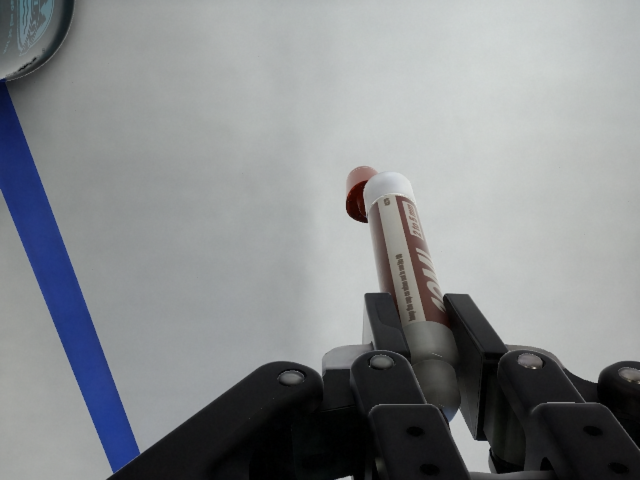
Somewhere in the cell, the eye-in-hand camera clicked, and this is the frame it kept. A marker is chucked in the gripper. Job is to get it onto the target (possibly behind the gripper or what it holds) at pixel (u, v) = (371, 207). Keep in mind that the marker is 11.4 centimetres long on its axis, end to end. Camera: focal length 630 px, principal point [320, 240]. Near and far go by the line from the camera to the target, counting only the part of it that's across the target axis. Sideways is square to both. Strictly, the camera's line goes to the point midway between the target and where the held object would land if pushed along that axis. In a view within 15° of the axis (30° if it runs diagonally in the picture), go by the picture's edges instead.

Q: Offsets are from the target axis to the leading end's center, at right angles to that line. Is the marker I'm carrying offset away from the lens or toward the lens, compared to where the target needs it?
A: It's offset toward the lens.
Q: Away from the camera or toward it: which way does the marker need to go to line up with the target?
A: away
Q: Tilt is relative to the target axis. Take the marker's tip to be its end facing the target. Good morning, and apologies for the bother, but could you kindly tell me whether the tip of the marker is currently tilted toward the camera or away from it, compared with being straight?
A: Toward
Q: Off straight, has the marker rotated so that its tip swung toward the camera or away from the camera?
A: Toward the camera
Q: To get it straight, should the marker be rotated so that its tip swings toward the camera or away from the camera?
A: Away from the camera
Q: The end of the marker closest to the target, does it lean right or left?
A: It leans right.
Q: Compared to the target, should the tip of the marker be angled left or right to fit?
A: Left.
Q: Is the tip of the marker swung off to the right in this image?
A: Yes.
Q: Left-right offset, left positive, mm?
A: -7.5 mm
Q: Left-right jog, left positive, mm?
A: 7.5 mm
